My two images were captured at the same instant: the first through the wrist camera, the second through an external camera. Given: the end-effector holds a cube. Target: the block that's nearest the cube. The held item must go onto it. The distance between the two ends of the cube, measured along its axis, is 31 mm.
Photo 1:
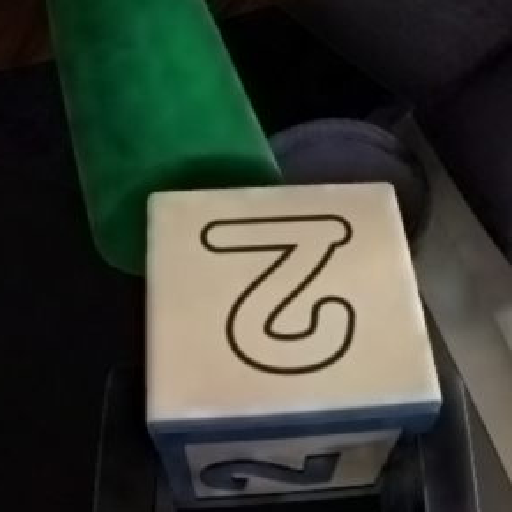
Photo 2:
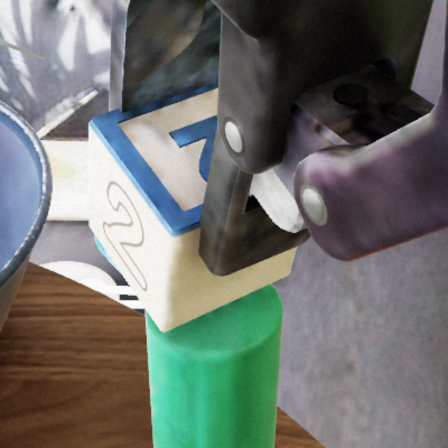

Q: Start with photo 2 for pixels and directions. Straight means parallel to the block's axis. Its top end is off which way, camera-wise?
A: Toward the camera.

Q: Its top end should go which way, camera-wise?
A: Away from the camera.

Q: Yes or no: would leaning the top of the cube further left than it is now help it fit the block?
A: yes

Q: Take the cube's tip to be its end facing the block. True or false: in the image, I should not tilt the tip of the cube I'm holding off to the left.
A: True

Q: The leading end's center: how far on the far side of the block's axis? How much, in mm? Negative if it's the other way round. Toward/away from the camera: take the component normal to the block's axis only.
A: +6.9

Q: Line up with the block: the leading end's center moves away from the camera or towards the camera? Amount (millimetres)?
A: 6.9 mm towards

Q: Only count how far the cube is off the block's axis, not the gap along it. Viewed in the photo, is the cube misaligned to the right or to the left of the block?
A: Left

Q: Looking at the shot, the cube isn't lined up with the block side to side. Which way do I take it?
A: Right

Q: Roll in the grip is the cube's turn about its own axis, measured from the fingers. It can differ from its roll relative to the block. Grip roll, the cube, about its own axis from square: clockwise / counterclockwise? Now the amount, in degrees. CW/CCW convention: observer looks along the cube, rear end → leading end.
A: 1° counterclockwise

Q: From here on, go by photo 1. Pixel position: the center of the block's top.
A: (193, 222)

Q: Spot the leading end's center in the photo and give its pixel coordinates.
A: (268, 254)

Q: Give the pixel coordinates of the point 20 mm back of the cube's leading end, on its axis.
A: (281, 385)

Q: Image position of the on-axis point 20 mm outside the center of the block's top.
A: (234, 341)

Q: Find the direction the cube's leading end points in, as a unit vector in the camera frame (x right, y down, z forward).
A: [-0.10, -0.82, 0.57]

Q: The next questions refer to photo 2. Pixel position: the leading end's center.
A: (188, 251)

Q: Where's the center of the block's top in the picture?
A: (213, 304)

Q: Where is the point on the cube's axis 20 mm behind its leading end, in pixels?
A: (197, 186)

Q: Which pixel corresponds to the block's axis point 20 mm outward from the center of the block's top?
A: (212, 228)

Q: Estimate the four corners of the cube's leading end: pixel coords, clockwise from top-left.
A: (87, 226), (212, 176), (291, 276), (161, 335)

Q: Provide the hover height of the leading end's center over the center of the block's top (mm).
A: 8.8

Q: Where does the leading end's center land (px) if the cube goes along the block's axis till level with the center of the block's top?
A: (190, 282)

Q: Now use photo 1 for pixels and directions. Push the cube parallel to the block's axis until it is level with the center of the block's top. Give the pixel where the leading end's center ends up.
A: (249, 206)
